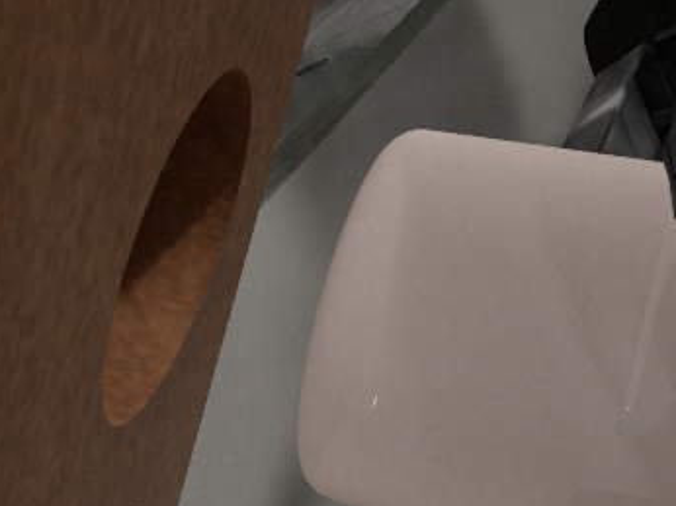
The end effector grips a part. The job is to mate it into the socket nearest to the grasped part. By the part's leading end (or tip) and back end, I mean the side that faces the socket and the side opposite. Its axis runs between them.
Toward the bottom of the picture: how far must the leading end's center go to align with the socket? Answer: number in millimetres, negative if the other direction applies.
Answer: 0.1
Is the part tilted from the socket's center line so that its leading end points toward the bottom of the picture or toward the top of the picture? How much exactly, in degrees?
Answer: down, 5.1 deg
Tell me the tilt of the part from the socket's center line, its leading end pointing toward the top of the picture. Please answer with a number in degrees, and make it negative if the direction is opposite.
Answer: -5.1
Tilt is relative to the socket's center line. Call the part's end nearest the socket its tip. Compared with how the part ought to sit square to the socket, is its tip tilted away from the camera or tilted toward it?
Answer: Away from the camera
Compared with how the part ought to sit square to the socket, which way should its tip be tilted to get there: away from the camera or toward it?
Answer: Toward it
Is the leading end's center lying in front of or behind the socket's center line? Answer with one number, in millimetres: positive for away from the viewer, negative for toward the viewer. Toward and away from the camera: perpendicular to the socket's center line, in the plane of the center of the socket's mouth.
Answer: -0.4
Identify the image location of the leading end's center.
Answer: (352, 309)
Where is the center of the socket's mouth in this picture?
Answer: (182, 252)
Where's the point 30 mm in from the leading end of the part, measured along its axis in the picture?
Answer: (626, 378)
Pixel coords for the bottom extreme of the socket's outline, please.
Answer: (120, 425)
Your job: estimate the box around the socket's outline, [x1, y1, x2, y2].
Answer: [102, 68, 251, 426]
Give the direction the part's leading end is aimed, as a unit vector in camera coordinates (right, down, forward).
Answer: [-0.87, -0.25, 0.42]
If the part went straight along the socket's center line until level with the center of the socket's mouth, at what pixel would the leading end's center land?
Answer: (181, 251)
